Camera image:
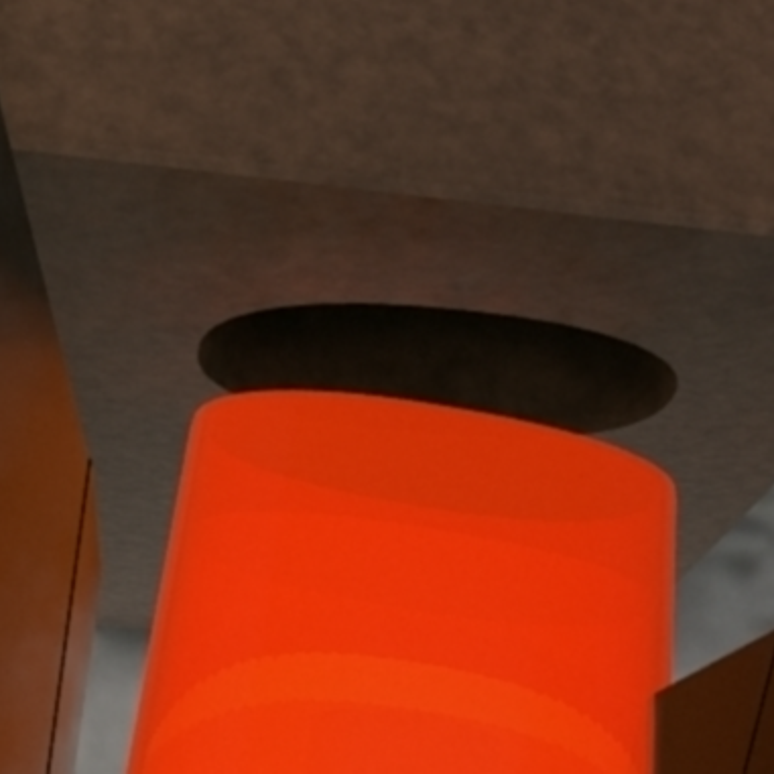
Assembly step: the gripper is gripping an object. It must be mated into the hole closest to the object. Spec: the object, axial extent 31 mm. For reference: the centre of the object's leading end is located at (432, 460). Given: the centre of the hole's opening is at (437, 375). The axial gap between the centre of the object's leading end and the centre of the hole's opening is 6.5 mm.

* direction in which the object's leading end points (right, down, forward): [0.13, -0.84, 0.53]
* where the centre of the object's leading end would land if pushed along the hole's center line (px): (434, 351)
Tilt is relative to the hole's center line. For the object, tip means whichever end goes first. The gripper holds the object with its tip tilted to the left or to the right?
The tip is tilted to the right.
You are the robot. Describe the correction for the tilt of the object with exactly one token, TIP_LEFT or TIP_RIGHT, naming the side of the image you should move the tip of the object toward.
TIP_LEFT
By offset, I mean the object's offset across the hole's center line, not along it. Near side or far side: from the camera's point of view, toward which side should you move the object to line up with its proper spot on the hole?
Far side
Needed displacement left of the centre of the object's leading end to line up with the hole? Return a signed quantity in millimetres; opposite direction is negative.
-0.2
